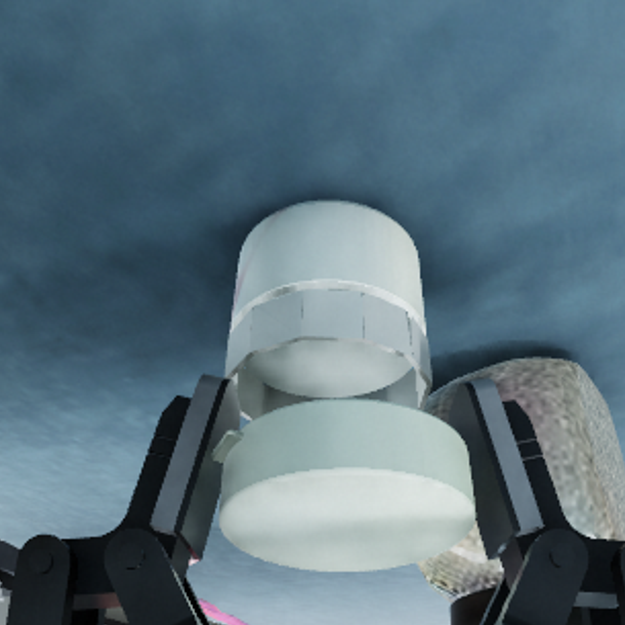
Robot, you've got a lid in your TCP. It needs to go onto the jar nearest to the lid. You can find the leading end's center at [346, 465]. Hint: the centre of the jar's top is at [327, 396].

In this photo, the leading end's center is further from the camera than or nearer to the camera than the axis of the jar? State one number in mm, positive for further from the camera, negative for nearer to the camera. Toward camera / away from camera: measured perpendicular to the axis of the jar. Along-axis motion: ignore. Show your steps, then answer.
Leading end at [346, 465], jar at [327, 396]
Gap along the axis ≈ 22.2 mm
Pushed straight on, it lands at [344, 379]
Its miss has a component of 16.3 px nearer to the camera
Scale that way ≈ 2.08 px/mm
Offset = 16.3 / 2.08 = 7.8 mm
Answer: -7.8

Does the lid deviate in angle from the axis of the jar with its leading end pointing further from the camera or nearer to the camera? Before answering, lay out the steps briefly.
Leading end at [346, 465]
10 mm back along its center line: [346, 506]
If it were straight, that would be at [347, 508]
The difference has a component of 1.4 px nearer to the camera
At about 1.55 px/mm, that's 1.4 / 1.55 = 0.9 mm
Its rear end leans asin(0.9 / 10) = 5° that way, so its leading end points further from the camera
Answer: further
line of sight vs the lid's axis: 62°
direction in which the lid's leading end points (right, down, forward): [-0.05, -0.79, 0.61]
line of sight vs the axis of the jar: 60°
